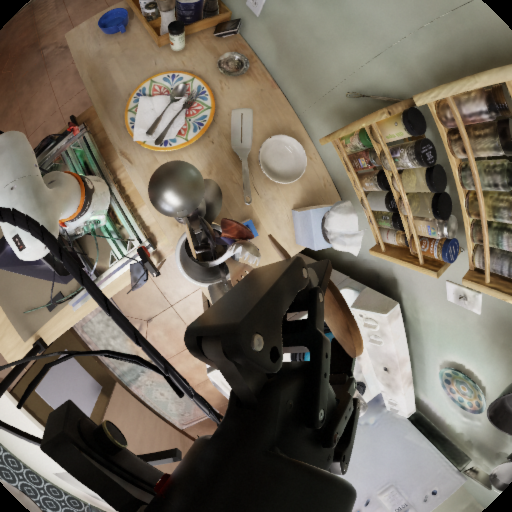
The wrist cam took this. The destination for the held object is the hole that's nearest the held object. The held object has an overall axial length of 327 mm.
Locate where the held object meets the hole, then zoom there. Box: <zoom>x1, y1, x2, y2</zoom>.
<zoom>220, 190, 320, 290</zoom>
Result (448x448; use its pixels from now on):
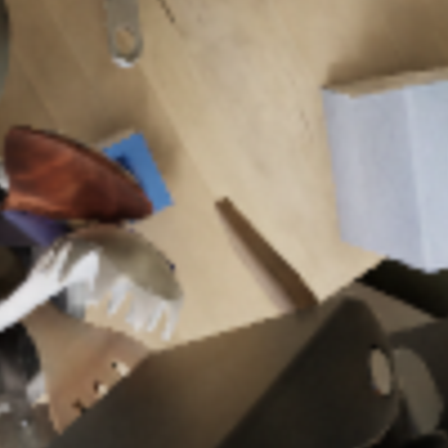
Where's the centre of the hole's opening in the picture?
x=129, y=178
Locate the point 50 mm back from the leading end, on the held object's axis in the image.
x=253, y=249
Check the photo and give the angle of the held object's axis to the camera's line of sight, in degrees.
14.0°
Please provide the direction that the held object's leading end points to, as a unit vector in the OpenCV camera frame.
[-0.10, -0.25, 0.96]
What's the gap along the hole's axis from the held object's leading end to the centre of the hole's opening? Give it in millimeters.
Hard to tell when looking along the axis: probably 209 to 276 mm. A look from the side would settle it.
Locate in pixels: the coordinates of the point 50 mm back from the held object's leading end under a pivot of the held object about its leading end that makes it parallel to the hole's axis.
x=270, y=243
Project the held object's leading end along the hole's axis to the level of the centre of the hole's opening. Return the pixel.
x=128, y=175
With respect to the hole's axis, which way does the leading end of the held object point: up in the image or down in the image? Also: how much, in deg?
up, 2.5°
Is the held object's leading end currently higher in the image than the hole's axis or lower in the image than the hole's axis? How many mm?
Hard to tell from this view: somewhere between 11.0 mm higher and 1.0 mm lower. I'd look again from closer, or from another side.
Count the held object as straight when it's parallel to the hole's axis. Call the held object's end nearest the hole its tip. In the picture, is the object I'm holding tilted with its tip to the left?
No
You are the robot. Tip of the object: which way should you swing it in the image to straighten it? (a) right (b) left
b
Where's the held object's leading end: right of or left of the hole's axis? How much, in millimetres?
Can't tell exactly from this view: probably between 5.0 mm left and 7.0 mm right. A closer look or another angle would help.
